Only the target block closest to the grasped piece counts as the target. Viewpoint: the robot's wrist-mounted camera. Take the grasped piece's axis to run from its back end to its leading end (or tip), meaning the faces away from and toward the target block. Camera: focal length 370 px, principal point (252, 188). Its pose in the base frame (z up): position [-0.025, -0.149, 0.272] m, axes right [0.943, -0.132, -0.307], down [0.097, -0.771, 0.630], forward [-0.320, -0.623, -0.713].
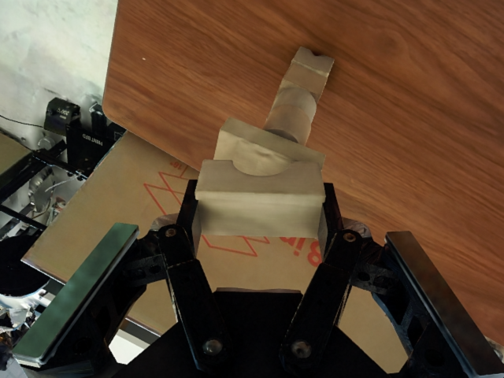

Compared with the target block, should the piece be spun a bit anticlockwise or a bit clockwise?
clockwise
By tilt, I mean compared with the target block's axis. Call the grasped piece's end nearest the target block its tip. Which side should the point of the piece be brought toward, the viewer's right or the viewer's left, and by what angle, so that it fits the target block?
The viewer's right, 14°
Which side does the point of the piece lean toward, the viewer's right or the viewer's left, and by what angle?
The viewer's left, 14°
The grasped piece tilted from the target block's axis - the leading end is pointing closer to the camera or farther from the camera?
Farther
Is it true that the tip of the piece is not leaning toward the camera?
Yes
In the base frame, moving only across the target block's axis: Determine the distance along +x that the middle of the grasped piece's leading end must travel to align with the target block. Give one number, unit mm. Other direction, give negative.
-1.7
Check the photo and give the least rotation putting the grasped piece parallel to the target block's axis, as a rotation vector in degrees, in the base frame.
[1, -16, 0]
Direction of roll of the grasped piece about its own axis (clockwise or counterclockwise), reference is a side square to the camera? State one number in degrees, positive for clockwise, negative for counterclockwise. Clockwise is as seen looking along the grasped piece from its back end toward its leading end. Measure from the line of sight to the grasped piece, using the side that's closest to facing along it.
-1
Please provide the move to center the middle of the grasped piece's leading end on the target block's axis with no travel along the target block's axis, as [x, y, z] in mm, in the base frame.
[-1.7, 0.3, 0.0]
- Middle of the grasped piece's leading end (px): (260, 181)
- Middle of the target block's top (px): (263, 168)
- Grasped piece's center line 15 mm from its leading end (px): (260, 199)
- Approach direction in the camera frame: [0.31, -0.63, 0.71]
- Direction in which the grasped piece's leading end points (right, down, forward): [0.04, -0.61, 0.79]
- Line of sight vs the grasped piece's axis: 37°
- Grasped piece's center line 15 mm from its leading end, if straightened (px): (252, 199)
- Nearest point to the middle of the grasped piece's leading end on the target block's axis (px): (257, 180)
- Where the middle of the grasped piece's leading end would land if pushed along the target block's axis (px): (266, 169)
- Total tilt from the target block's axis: 16°
